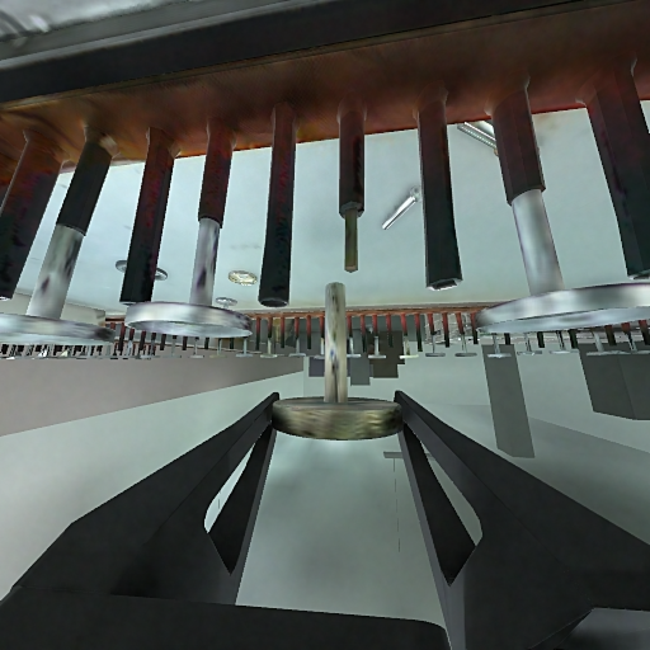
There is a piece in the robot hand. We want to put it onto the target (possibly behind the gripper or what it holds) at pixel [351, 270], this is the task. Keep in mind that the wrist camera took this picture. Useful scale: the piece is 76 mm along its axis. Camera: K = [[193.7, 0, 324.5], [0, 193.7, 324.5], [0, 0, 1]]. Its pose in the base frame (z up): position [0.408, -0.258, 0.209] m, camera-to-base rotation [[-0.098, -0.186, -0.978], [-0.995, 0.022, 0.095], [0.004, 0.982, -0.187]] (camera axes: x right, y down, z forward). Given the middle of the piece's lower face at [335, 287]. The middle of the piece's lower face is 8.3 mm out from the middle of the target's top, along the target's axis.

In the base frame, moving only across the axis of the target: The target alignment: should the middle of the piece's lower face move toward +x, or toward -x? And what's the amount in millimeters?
+x, 5 mm
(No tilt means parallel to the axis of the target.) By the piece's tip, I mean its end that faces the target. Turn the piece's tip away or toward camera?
toward
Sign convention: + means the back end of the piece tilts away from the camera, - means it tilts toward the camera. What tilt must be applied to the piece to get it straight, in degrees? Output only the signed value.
+5.0
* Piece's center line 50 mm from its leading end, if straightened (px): [336, 369]
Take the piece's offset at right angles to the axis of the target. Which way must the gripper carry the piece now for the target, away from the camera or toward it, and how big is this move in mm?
Toward the camera, 5 mm.
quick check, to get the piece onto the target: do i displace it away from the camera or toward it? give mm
toward the camera, 5 mm
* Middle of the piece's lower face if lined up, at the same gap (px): [351, 283]
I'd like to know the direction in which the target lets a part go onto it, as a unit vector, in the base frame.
[0.00, 0.00, -1.00]
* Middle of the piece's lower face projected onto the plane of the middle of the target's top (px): [335, 274]
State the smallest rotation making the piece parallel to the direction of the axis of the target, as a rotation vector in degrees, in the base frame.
[0, -5, 0]
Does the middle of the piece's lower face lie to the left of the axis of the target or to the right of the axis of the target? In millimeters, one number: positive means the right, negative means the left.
-10
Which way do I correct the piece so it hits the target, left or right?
right
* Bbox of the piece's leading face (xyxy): [325, 282, 345, 291]
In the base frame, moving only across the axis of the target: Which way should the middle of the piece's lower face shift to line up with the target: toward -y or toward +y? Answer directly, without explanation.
-y
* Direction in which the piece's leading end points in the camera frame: [0.01, -0.96, 0.27]
